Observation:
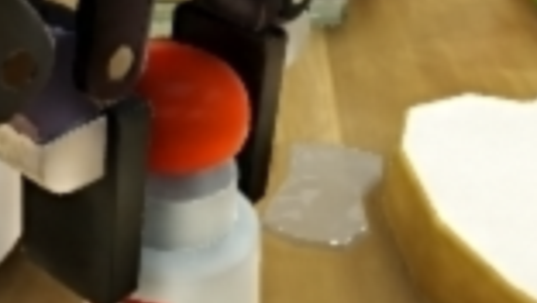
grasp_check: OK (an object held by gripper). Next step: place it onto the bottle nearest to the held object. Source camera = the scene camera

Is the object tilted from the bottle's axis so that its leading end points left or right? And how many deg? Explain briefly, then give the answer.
Leading end at [161, 124]
10 mm back along its center line: [165, 73]
If it were straight, that would be at [161, 72]
The difference has a component of 4.0 px right
At about 6.01 px/mm, that's 4.0 / 6.01 = 0.7 mm
Its back end leans asin(0.7 / 10) = 4° that way, so its leading end points left
Final answer: Left, 4 deg

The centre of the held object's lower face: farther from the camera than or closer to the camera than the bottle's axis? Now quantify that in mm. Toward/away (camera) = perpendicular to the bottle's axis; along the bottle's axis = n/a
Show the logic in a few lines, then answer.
Leading end at [161, 124], bottle at [174, 164]
Gap along the axis ≈ 6.7 mm
Pushed straight on, it lands at [160, 157]
Its miss has a component of 6.9 px farther from the camera
Scale that way ≈ 3.12 px/mm
Offset = 6.9 / 3.12 = 2.2 mm
Final answer: Farther, 2.2 mm

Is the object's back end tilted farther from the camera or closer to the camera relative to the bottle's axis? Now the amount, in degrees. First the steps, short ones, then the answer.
Leading end at [161, 124]
10 mm back along its center line: [165, 73]
If it were straight, that would be at [161, 72]
The difference has a component of 1.2 px closer to the camera
At about 2.69 px/mm, that's 1.2 / 2.69 = 0.4 mm
Its back end leans asin(0.4 / 10) = 2° that way, so its leading end points farther from the camera
Final answer: Closer, 2 deg

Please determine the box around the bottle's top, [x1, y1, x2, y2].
[110, 131, 238, 201]

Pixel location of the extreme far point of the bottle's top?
[174, 131]

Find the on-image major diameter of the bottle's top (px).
128 px

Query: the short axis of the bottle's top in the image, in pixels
70 px

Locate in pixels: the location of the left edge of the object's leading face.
[73, 118]

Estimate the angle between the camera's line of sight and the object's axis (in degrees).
57 deg

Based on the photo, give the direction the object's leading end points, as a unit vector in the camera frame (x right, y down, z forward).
[-0.10, 0.88, 0.46]

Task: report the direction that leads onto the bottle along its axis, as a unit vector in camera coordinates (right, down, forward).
[-0.04, 0.90, 0.42]

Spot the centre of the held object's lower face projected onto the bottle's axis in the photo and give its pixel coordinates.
[175, 130]

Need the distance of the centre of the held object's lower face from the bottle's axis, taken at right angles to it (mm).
3.3 mm

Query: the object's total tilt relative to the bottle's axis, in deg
5 deg
